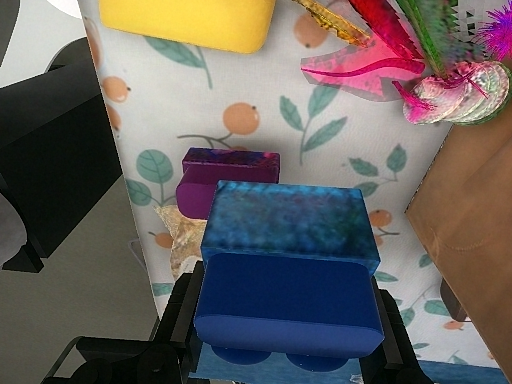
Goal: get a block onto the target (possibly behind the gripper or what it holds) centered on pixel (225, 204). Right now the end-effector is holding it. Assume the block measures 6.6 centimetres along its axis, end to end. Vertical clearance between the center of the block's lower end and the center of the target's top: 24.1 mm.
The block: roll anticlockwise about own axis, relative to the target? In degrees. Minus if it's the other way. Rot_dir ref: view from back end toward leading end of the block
1

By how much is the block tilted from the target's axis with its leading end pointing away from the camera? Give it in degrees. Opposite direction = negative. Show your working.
If it were straight, the block would be seen about 43° from end-on
It's seen about 51° from end-on
Its back end leans 51 - 43 = 8° further from the camera, so its leading end points nearer to the camera
So: -8

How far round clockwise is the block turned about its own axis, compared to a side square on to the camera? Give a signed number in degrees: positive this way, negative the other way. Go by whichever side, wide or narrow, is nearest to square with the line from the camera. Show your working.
Across its leading end, its midline runs from (222, 225) to (345, 234)
Square to the camera, that would run from (222, 228) to (346, 231)
So it's rolled about 4° clockwise
So: 4

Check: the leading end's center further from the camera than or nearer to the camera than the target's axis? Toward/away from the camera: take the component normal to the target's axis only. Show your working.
Leading end at (283, 229), target at (225, 204)
Gap along the axis ≈ 24.1 mm
Pushed straight on, it lands at (282, 201)
Its miss has a component of 11.0 px nearer to the camera
Scale that way ≈ 1.35 px/mm
Offset = 11.0 / 1.35 = 8.1 mm
So: nearer
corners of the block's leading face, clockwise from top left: (217, 179), (362, 188), (332, 267), (225, 259)
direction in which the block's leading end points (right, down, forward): [0.08, -0.69, 0.72]
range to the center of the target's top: 16.8 cm
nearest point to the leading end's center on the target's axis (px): (217, 232)
